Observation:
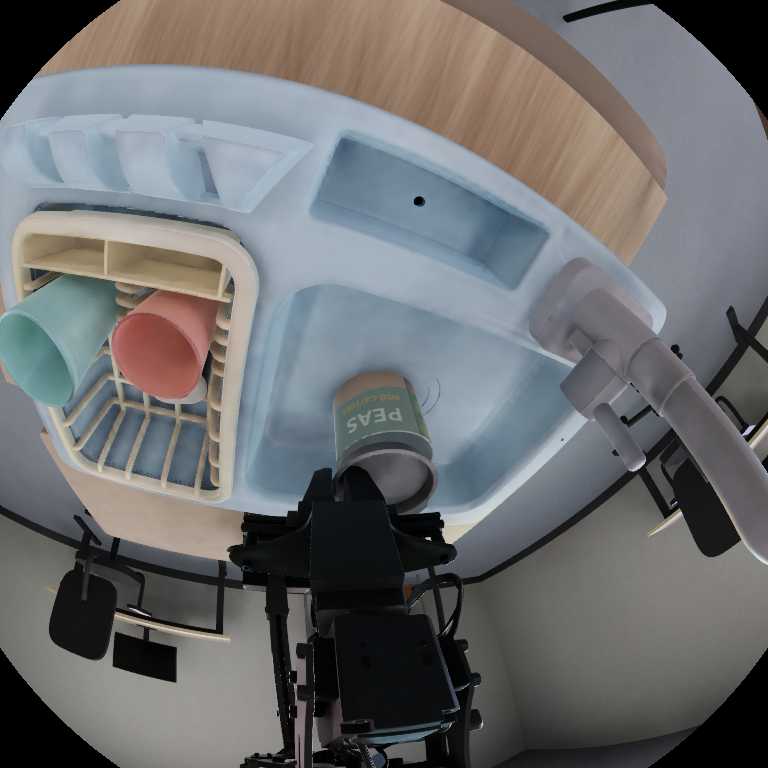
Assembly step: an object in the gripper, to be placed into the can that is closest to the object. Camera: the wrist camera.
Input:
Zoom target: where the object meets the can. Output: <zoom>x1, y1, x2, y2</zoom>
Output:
<zoom>300, 370, 470, 540</zoom>
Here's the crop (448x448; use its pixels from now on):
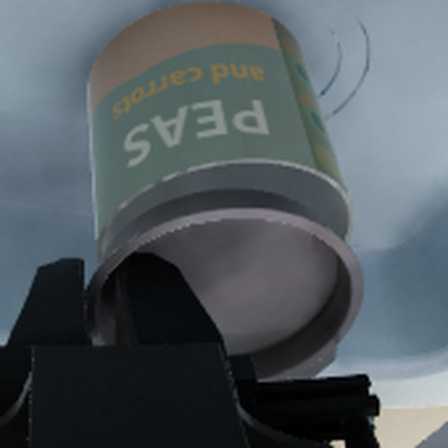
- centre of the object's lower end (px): (219,280)
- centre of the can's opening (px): (227,243)
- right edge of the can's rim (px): (350,220)
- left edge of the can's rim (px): (103,264)
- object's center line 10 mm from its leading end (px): (225,311)
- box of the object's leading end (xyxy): [97, 188, 339, 355]
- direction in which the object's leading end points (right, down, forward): [-0.13, -0.51, 0.85]
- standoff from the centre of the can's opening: 7 mm
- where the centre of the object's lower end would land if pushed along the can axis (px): (215,258)
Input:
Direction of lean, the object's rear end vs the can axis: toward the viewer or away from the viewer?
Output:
toward
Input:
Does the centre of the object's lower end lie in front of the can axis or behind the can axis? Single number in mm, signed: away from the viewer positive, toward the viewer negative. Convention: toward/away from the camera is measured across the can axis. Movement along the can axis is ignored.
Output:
5
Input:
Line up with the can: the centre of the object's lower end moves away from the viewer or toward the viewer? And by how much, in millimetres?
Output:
5 mm toward
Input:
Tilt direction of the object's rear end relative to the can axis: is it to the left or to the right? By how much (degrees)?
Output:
0 degrees
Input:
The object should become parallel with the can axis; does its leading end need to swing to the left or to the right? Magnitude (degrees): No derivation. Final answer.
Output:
0 degrees
